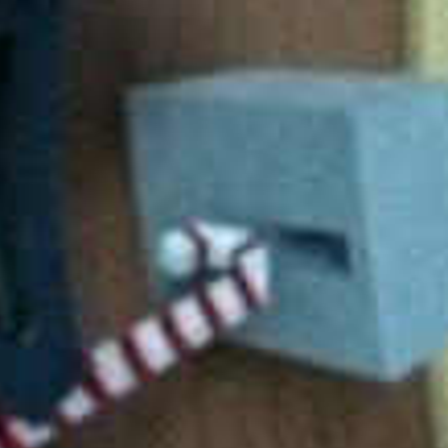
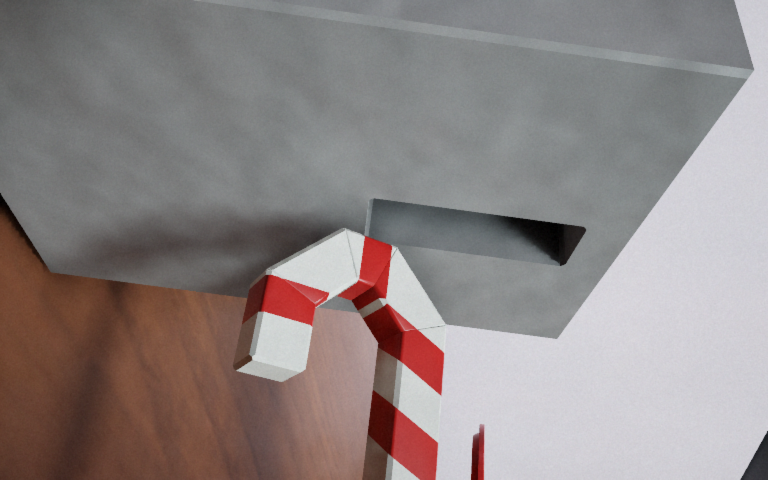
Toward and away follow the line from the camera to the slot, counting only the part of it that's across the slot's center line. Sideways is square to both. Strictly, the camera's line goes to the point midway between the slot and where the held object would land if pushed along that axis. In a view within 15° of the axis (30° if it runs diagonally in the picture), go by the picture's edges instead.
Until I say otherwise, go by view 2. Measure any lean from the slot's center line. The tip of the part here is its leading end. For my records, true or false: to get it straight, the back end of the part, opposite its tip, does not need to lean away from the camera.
True

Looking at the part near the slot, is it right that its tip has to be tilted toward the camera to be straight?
No

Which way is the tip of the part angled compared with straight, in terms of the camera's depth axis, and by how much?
Toward the camera, 6°

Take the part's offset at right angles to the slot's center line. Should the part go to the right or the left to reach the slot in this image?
The right

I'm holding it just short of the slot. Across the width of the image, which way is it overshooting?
To the left.

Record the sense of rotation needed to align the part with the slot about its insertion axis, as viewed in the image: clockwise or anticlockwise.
anticlockwise

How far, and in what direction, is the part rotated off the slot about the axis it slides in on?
25 degrees clockwise

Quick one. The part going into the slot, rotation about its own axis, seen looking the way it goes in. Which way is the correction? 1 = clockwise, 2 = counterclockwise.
2

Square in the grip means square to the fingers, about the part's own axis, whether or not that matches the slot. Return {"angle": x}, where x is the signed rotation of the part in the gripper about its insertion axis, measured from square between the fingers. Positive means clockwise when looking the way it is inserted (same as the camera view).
{"angle": 26}
